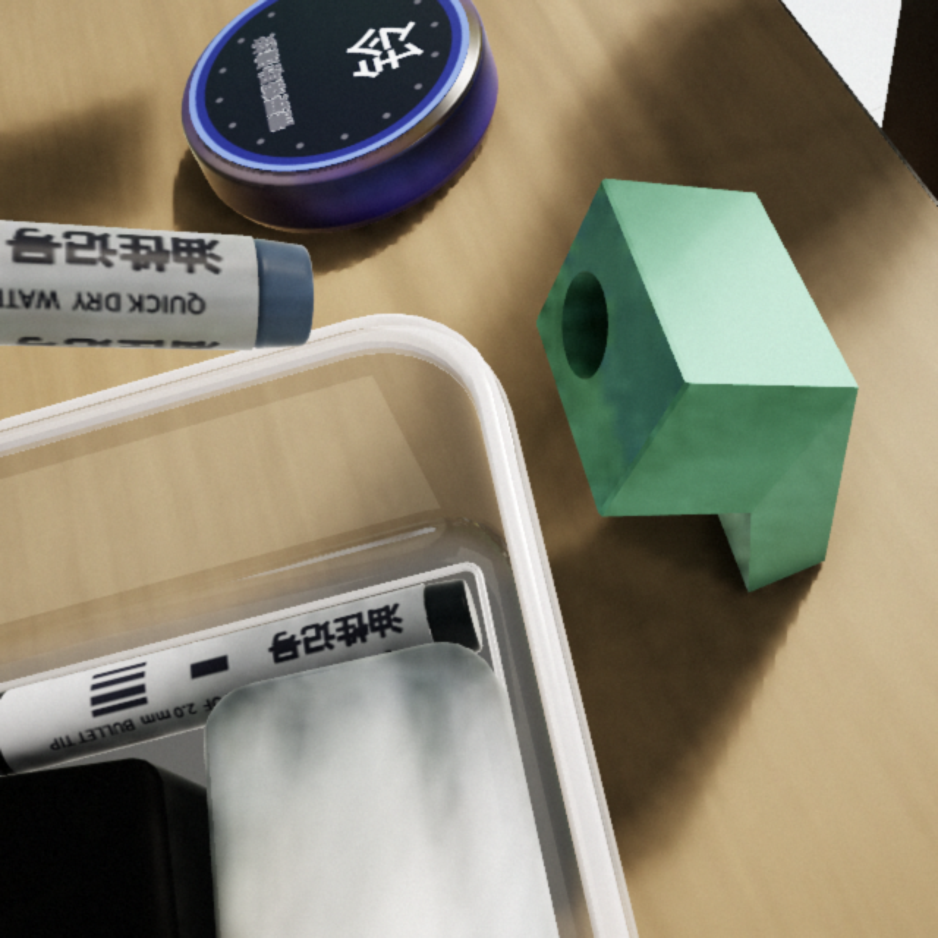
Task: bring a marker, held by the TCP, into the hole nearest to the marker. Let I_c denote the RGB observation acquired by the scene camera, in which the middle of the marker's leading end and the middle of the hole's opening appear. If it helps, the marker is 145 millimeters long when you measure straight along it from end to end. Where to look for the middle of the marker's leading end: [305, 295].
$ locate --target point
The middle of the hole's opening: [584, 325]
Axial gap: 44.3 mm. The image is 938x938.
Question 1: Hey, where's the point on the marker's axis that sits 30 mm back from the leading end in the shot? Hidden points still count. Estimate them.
[90, 287]

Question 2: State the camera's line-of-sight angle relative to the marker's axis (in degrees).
79.1 deg

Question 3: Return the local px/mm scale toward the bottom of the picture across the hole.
6.3

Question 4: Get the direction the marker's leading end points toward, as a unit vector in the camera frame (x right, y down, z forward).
[0.94, -0.01, 0.33]

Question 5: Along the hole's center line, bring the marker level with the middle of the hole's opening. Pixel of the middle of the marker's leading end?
[576, 309]

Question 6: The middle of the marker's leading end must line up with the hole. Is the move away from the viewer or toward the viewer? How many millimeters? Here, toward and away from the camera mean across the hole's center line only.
toward, 3.2 mm

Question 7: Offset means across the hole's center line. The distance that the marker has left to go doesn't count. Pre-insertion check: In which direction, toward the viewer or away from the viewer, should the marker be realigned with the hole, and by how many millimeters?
Toward the viewer, 3.2 mm

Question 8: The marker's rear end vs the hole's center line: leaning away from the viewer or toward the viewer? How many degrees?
away, 0.6 deg

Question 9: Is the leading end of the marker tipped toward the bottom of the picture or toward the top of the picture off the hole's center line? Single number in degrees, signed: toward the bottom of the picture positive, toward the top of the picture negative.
-0.5
